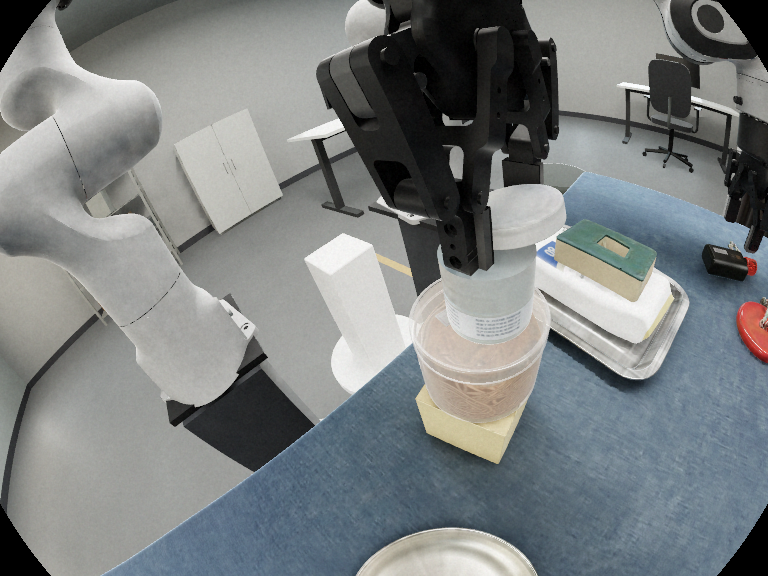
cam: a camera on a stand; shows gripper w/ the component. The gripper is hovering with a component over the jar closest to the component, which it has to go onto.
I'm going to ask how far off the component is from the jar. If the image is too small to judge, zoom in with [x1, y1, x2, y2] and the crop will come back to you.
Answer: [330, 40, 620, 330]
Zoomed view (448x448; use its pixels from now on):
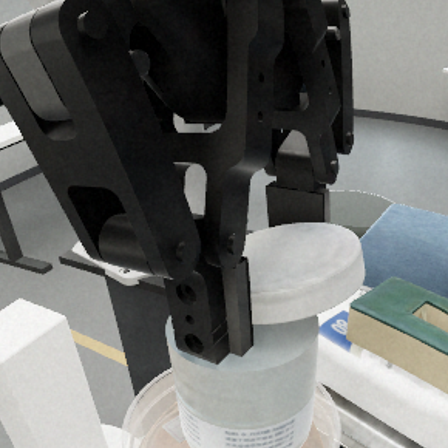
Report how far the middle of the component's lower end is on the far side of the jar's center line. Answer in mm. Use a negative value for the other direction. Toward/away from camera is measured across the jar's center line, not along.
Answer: +11.1
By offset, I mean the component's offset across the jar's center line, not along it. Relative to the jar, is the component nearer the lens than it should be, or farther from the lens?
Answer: Farther
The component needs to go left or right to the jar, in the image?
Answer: Left
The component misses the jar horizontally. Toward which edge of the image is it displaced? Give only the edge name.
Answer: right
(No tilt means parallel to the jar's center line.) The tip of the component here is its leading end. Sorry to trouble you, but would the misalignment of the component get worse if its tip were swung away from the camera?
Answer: No
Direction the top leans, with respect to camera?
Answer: Away from the camera.
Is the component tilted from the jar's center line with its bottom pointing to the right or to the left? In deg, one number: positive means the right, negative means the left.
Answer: +11
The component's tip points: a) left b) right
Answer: b
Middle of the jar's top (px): [242, 320]
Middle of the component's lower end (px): [285, 282]
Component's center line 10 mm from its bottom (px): [278, 253]
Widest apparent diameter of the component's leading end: 160 px
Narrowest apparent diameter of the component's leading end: 70 px
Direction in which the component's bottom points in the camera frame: [0.39, 0.79, 0.47]
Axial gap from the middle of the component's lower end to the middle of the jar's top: 7.0 mm
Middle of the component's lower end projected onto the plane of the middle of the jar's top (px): [285, 300]
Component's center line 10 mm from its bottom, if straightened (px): [284, 253]
